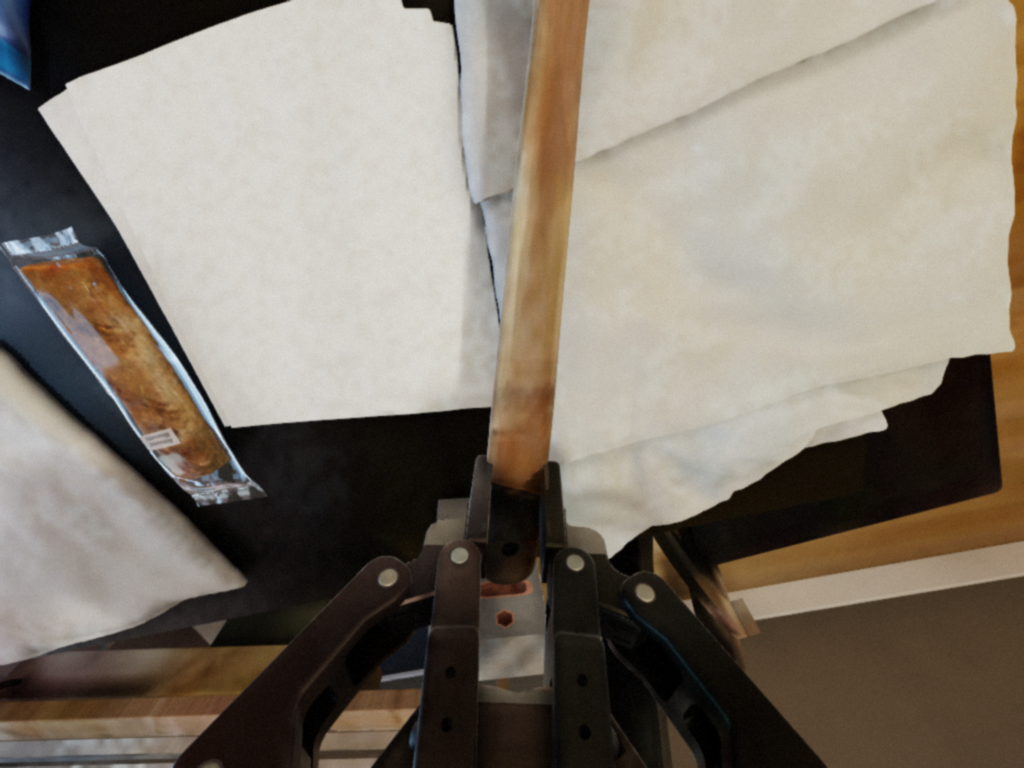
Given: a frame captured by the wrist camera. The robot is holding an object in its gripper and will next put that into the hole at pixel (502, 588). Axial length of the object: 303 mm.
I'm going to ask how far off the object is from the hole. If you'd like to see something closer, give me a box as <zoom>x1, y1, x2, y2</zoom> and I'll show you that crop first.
<zoom>370, 460, 640, 730</zoom>
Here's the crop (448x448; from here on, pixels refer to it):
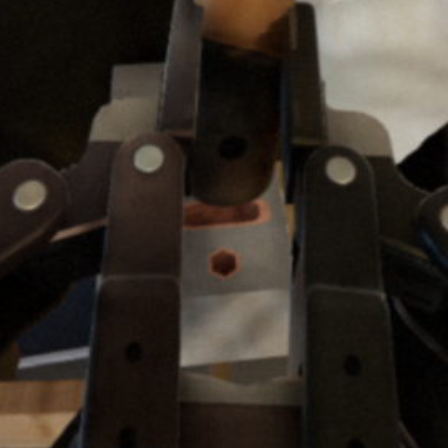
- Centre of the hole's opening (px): (219, 212)
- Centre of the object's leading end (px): (226, 196)
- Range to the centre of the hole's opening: 22.7 cm
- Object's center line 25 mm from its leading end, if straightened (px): (227, 126)

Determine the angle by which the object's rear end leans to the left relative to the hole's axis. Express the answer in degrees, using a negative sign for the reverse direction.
-3

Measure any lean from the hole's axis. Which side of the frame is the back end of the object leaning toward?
Right

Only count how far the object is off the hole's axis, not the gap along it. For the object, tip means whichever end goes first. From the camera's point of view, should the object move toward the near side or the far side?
Toward the far side.

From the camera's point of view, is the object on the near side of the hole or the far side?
The near side.

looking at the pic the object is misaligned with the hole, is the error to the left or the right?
to the right

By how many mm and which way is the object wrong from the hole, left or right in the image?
2.0 mm right
